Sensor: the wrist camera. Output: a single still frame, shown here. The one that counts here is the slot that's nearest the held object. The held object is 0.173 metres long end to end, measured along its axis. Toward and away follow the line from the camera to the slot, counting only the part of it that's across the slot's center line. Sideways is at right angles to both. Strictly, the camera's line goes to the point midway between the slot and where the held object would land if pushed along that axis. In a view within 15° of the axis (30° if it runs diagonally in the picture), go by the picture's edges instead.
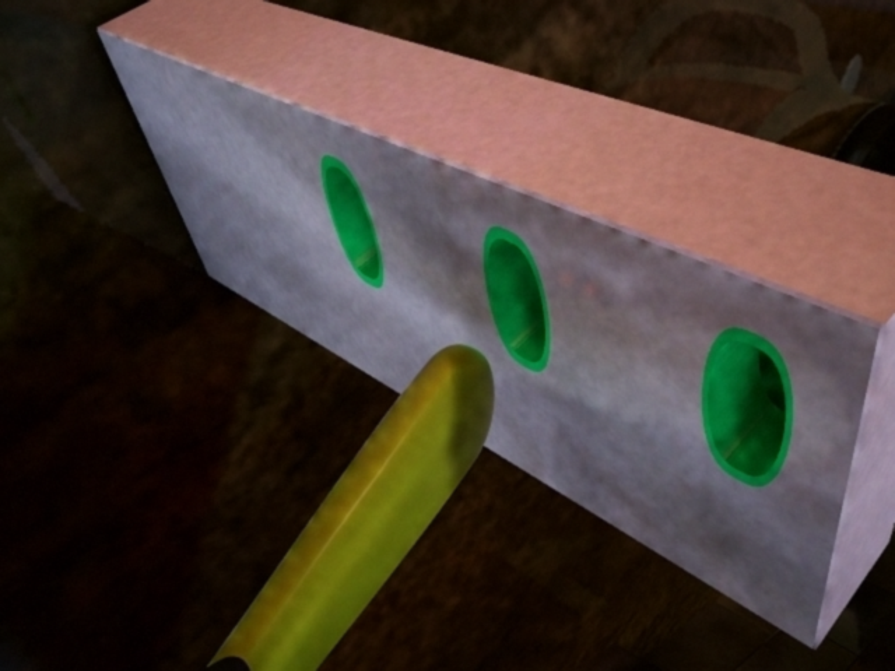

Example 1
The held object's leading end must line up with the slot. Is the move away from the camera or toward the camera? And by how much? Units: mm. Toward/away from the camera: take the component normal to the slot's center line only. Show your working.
Leading end at [484, 369], slot at [516, 303]
Gap along the axis ≈ 9.1 mm
Pushed straight in, it lands at [520, 336]
Its miss has a component of 19.2 px away from the camera
Scale that way ≈ 3.15 px/mm
Offset = 19.2 / 3.15 = 6.1 mm
=> 6.1 mm toward
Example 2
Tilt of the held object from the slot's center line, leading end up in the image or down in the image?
Up
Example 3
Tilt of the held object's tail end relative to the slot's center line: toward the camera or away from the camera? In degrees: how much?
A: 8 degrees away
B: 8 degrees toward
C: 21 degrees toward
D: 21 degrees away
B
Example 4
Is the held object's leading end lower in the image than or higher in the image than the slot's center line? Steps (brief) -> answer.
Leading end at [484, 369], slot at [516, 303]
Gap along the axis ≈ 9.1 mm
Pushed straight in, it lands at [520, 336]
Its miss has a component of 27.5 px down in the image
Scale that way ≈ 6.19 px/mm
Offset = 27.5 / 6.19 = 4.4 mm
=> Lower
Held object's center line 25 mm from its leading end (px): [398, 483]
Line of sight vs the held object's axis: 56 degrees
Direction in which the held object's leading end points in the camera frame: [0.52, -0.64, 0.57]
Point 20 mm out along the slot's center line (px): [429, 379]
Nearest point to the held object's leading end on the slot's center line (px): [478, 336]
